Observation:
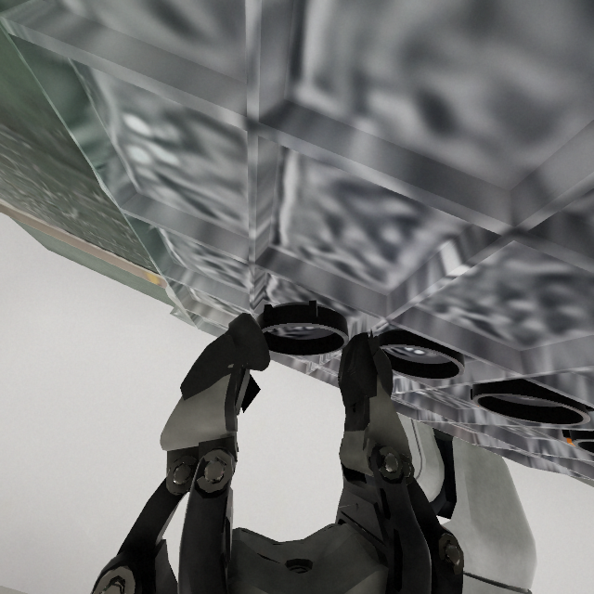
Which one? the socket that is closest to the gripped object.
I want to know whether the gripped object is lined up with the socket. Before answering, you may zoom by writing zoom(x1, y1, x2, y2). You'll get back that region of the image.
zoom(200, 180, 480, 460)
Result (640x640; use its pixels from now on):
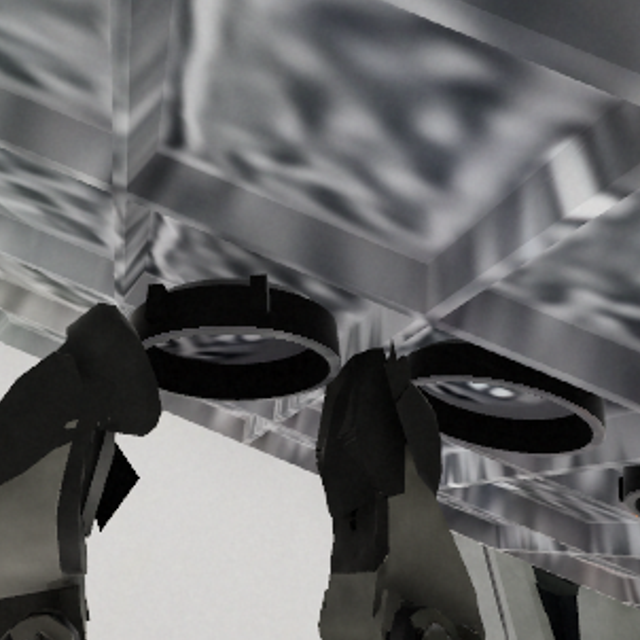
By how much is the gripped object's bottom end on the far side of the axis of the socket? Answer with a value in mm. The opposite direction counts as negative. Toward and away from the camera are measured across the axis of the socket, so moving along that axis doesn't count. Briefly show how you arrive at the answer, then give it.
Leading end at (232,322), socket at (242,309)
Gap along the axis ≈ 9.2 mm
Pushed straight in, it lands at (244,289)
Its miss has a component of 19.4 px towards the camera
Scale that way ≈ 1.81 px/mm
Offset = 19.4 / 1.81 = 10.7 mm
Answer: -10.7
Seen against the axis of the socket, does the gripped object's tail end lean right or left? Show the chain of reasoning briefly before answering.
Leading end at (232,322)
10 mm back along its center line: (231,363)
If it were straight, that would be at (217,361)
The difference has a component of 14.3 px right
At about 4.55 px/mm, that's 14.3 / 4.55 = 3.1 mm
Its tail end leans asin(3.1 / 10) = 18° that way, so its leading end points left
Answer: Right
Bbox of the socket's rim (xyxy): [123, 198, 417, 385]
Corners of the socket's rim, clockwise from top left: (125,198), (417,319), (323,385), (123,301)
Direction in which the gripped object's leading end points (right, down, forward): [0.02, -0.86, 0.51]
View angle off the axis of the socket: 64°
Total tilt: 18°
